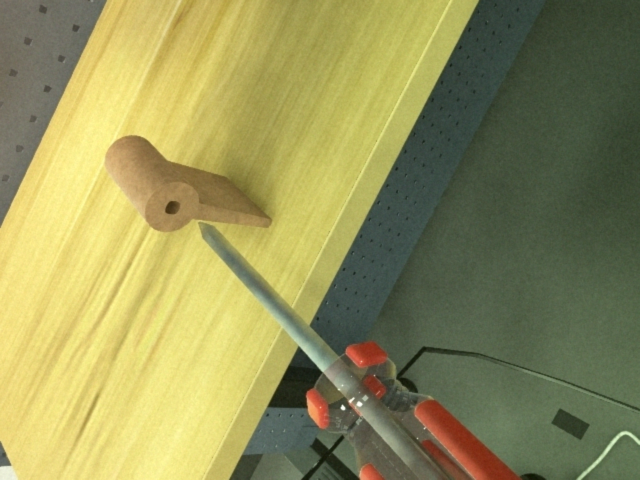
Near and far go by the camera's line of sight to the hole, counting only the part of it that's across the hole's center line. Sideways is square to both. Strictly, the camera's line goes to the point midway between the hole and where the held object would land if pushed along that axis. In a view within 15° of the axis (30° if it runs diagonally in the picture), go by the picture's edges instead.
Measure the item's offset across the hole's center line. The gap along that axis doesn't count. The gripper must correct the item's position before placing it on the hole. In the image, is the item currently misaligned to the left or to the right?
To the right
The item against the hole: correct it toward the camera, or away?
away
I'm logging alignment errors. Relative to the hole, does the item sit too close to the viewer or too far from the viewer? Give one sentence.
It sits too close to the viewer.
